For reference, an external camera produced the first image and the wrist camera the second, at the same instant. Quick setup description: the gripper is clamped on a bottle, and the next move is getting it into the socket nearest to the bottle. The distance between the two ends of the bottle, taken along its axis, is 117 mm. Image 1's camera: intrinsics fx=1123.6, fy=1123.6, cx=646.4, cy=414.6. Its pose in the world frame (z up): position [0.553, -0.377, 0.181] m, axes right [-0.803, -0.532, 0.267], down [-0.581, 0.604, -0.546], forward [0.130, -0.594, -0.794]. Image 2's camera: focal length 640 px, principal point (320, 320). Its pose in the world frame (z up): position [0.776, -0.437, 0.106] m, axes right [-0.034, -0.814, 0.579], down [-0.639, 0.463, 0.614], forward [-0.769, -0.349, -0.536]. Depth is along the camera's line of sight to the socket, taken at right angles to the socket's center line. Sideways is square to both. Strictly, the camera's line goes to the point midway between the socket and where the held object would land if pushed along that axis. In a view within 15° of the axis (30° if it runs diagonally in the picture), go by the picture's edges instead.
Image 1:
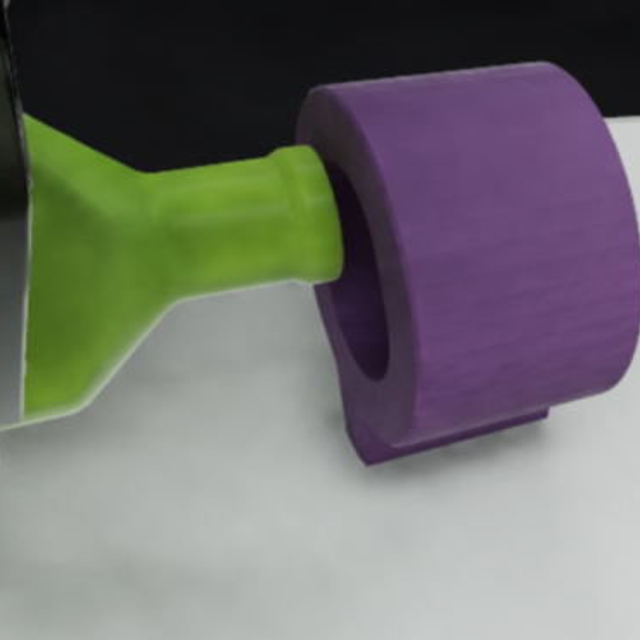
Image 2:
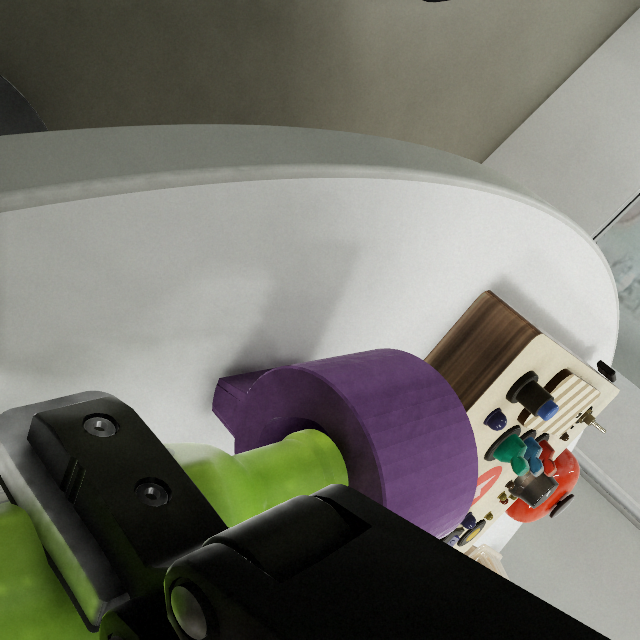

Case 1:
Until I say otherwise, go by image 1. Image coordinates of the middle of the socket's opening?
(350, 273)

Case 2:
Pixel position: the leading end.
(322, 213)

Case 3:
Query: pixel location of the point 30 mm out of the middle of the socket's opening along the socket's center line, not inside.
(148, 311)

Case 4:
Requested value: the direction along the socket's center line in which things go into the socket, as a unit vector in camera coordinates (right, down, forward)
[0.86, -0.24, 0.45]

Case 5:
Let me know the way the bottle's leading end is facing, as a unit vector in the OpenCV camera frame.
[0.86, -0.24, 0.44]

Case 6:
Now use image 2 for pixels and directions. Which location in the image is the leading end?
(318, 472)

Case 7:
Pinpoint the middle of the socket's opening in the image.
(299, 477)

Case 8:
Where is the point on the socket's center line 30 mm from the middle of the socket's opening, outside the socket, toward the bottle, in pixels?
(197, 513)

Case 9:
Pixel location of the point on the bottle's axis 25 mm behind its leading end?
(232, 500)

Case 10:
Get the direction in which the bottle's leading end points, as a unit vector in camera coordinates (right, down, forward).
[0.73, -0.08, 0.68]

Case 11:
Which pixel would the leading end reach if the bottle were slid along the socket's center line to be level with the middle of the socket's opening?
(323, 470)

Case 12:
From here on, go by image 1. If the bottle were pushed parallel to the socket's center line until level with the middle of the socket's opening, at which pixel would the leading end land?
(334, 211)

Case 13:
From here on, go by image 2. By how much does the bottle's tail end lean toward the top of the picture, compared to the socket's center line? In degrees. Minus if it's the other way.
+1

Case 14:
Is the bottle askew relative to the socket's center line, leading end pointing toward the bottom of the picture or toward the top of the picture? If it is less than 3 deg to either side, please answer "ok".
ok

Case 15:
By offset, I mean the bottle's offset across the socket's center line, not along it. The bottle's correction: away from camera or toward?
Away from the camera.

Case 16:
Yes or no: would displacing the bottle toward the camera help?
No

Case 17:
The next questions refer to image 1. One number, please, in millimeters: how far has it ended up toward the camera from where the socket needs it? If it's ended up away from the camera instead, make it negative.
-1 mm

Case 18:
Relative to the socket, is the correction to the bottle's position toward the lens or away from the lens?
Toward the lens
